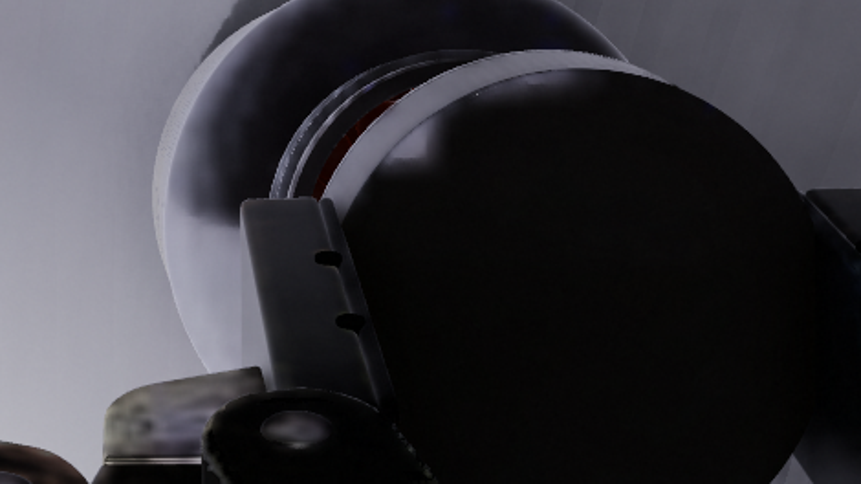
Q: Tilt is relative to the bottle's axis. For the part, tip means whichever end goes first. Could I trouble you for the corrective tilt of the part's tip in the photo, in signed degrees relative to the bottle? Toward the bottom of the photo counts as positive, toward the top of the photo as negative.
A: +7°
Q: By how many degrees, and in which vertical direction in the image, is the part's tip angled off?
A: 7° up
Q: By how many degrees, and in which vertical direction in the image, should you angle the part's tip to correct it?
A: 7° down
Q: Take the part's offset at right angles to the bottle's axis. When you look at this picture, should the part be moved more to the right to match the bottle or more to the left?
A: left
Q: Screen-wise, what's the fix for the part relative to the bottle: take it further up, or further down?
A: Take it further up on the screen.
